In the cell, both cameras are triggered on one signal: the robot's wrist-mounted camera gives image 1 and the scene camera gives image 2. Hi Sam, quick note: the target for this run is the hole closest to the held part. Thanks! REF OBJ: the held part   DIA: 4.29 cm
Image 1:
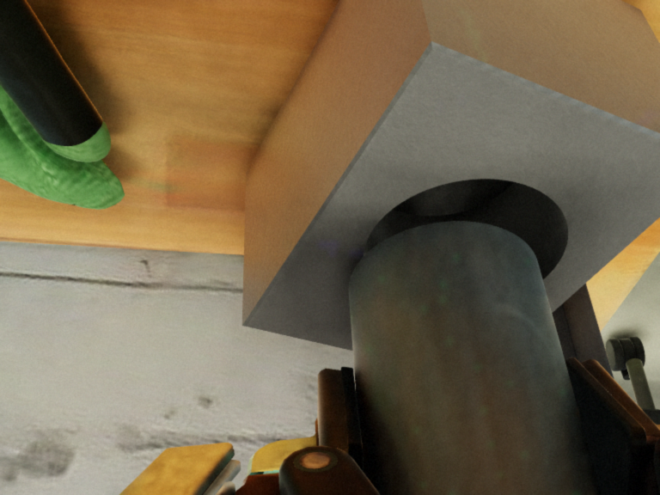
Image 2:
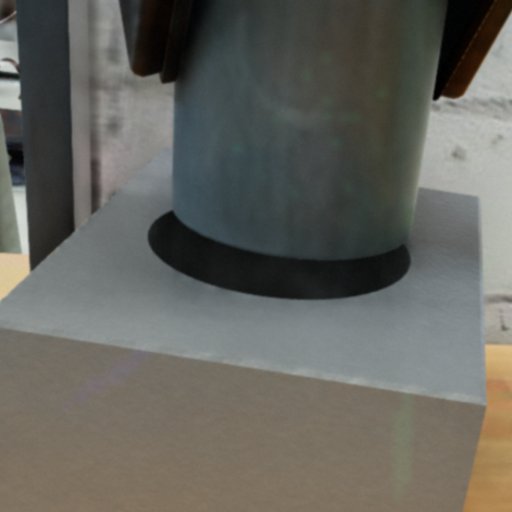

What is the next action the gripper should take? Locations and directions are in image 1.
Move the held part 6.2 mm right and 6.9 mm closer to the camera. Then slide it straight in.
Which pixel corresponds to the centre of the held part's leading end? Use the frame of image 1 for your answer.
(442, 283)
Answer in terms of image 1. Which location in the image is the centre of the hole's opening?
(464, 252)
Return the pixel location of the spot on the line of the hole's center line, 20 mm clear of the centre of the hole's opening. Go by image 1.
(481, 326)
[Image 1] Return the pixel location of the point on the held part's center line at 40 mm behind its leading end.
(470, 446)
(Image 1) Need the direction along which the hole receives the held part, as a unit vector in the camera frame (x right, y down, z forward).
[-0.05, -0.75, 0.66]
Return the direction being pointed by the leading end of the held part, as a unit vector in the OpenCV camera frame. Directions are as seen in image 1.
[-0.04, -0.77, 0.64]
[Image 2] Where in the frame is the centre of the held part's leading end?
(293, 215)
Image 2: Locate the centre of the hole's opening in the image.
(281, 243)
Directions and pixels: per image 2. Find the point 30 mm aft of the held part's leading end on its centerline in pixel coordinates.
(309, 38)
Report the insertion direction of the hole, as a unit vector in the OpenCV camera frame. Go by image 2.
[-0.13, 0.84, 0.52]
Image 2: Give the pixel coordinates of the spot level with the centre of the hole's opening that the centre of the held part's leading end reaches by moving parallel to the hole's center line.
(292, 225)
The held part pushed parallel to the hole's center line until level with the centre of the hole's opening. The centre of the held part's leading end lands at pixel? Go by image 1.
(441, 276)
